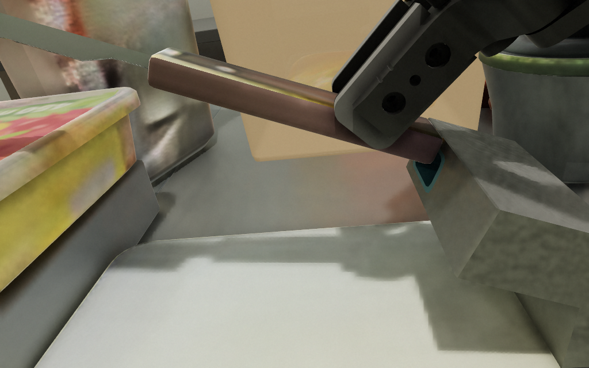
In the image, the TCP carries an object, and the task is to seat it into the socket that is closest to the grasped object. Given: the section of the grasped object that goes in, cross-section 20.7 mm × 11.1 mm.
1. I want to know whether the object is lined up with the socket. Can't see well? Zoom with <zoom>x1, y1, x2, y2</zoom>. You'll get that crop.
<zoom>230, 0, 500, 270</zoom>
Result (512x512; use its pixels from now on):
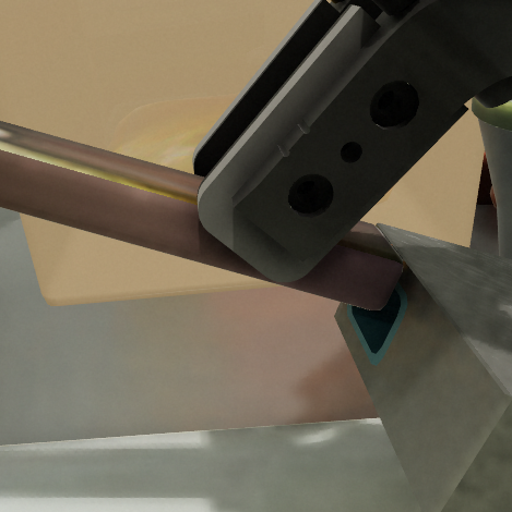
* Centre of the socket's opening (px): (374, 305)
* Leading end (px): (383, 269)
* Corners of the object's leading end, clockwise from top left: (381, 226), (411, 264), (385, 316), (359, 273)
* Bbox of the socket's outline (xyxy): [349, 256, 404, 359]
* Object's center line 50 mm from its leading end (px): (123, 196)
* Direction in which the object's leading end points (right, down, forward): [0.96, 0.25, 0.08]
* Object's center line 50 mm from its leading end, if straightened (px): (123, 198)
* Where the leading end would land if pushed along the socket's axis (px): (390, 271)

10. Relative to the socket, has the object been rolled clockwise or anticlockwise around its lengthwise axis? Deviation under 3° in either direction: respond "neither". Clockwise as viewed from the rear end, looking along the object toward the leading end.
neither

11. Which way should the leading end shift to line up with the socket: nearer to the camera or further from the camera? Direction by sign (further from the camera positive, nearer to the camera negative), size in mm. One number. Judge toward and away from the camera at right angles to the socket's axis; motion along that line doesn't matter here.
+2

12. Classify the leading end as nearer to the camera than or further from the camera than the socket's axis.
Nearer

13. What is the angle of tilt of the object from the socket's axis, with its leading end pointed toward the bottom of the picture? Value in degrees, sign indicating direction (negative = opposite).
0

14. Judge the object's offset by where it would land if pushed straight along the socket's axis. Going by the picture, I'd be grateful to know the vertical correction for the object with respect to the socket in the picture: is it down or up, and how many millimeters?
Down, 7 mm

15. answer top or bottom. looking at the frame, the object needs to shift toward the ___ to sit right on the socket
bottom

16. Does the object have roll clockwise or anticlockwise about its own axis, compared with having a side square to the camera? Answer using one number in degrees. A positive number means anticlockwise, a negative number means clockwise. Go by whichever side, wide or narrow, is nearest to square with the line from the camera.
-17

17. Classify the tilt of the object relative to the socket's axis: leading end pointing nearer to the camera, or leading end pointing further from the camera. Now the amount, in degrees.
0°
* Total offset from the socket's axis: 7 mm
